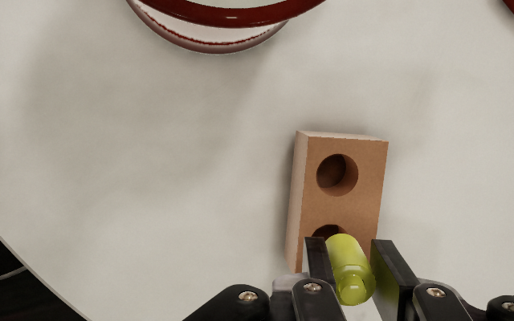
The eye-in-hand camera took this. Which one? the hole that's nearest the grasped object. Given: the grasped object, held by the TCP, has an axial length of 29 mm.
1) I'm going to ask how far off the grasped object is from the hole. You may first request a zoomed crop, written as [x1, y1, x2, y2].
[250, 160, 410, 320]
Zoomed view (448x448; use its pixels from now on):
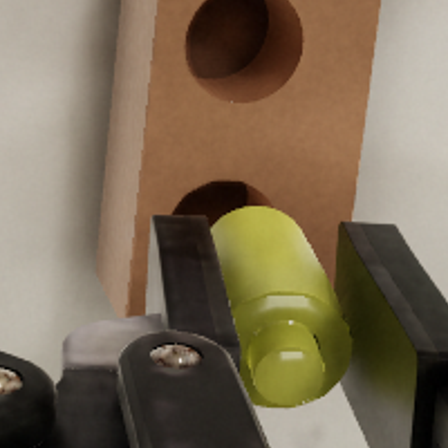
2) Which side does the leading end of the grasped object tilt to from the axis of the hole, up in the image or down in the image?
Up
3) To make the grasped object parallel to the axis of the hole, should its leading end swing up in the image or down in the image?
Down
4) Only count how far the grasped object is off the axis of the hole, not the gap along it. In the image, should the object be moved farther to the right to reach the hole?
Yes
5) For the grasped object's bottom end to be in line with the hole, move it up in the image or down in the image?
Down
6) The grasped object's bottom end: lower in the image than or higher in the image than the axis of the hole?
Higher
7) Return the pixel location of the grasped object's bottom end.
[253, 251]
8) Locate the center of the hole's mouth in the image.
[222, 237]
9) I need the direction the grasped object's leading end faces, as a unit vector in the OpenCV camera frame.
[0.03, -0.35, 0.94]
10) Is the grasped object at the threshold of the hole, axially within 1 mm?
No
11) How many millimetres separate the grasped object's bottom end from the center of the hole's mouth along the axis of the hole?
21.9 mm
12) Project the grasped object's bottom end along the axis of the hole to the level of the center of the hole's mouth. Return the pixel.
[210, 201]
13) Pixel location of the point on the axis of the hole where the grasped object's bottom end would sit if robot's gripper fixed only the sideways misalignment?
[267, 292]
